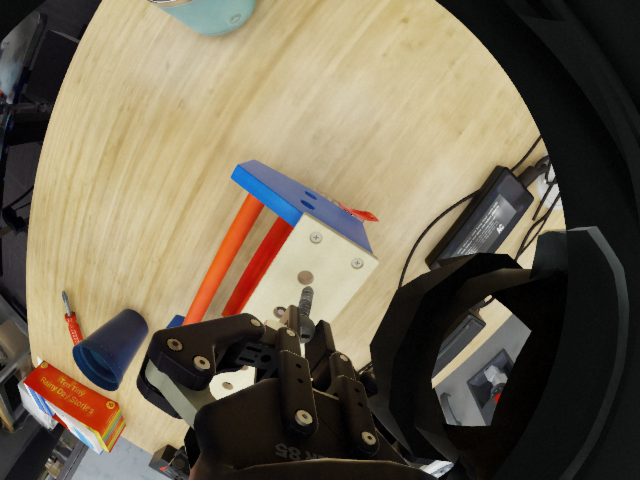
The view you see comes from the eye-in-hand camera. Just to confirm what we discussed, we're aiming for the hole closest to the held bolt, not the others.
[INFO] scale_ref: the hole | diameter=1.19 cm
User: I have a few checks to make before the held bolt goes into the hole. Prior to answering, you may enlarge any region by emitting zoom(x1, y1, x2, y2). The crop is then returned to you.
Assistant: zoom(260, 240, 360, 340)
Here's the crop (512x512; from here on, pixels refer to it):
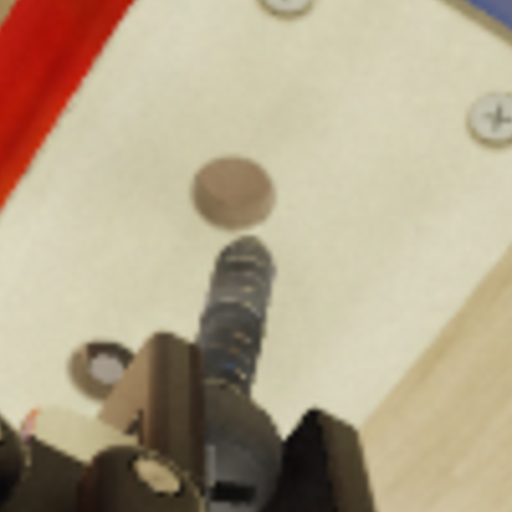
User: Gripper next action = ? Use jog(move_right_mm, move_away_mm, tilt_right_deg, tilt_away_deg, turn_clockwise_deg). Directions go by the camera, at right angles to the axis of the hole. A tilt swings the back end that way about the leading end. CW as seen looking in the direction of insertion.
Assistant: jog(-3.8, -3.6, 2, -7, 0)
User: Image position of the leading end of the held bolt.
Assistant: (249, 250)
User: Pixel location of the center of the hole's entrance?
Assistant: (233, 194)
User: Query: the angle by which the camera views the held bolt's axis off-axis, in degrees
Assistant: 37°
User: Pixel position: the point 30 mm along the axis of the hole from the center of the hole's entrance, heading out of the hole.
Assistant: (215, 295)
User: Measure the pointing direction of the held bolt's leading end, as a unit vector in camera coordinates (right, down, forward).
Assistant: [0.10, -0.44, 0.89]
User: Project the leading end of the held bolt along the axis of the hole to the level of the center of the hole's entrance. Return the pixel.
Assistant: (253, 219)
